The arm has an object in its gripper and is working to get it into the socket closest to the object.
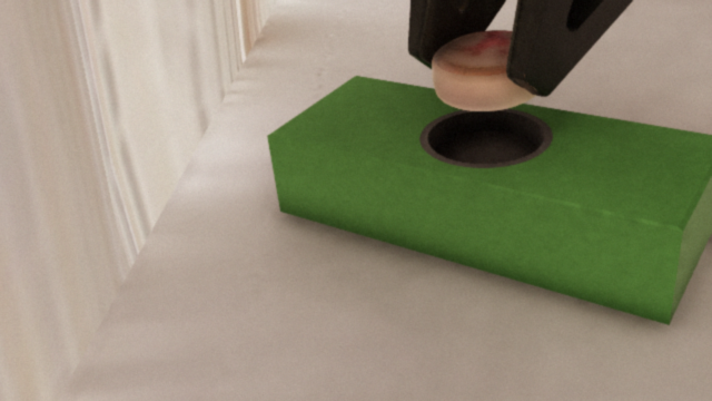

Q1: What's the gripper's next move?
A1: Swing the object's rear end 3° to the right and 2° further from the camera, pivoting on its bottom. Move the object 1.2 mm to the left and 1.5 mm nearer to the camera. Then guide it straight in.
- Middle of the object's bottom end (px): [489, 88]
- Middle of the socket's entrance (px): [485, 135]
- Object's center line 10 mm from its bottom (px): [487, 50]
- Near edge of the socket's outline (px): [485, 163]
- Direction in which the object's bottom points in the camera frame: [0.15, 0.82, 0.55]
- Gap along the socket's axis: 11.9 mm
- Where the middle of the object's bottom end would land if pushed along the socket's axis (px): [490, 132]
